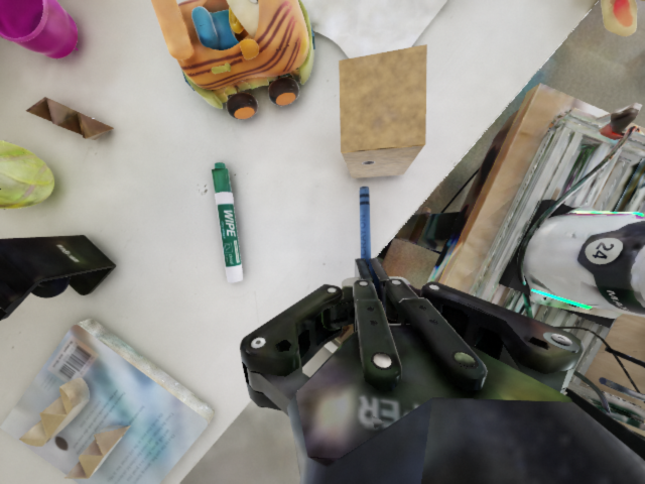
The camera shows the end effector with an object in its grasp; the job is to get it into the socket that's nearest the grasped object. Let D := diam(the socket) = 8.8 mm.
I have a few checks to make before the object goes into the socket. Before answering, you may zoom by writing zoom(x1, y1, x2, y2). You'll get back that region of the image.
zoom(330, 130, 440, 240)
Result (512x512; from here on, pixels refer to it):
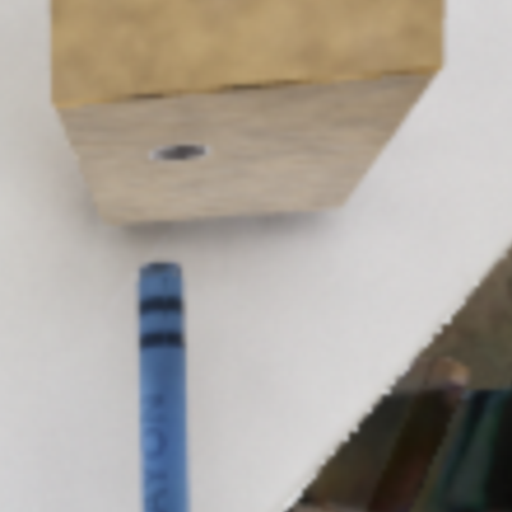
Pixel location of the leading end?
[159, 267]
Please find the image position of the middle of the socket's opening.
[179, 152]
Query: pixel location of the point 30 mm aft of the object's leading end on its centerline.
[164, 443]
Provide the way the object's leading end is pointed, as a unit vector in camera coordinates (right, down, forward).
[-0.01, -1.00, 0.09]
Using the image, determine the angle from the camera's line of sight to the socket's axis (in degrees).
76°
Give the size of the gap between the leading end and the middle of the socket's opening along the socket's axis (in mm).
18.5 mm
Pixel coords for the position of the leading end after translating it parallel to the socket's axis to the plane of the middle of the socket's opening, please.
[158, 154]
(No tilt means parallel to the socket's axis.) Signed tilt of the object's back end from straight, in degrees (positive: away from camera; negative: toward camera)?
-10°
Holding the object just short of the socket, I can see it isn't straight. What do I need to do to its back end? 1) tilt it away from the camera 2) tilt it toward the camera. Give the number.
1
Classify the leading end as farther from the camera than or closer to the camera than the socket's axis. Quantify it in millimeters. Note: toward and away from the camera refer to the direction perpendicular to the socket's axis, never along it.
Unclear from this view: somewhere between 3.0 mm closer and 10.0 mm farther. A closer look or another angle would help.
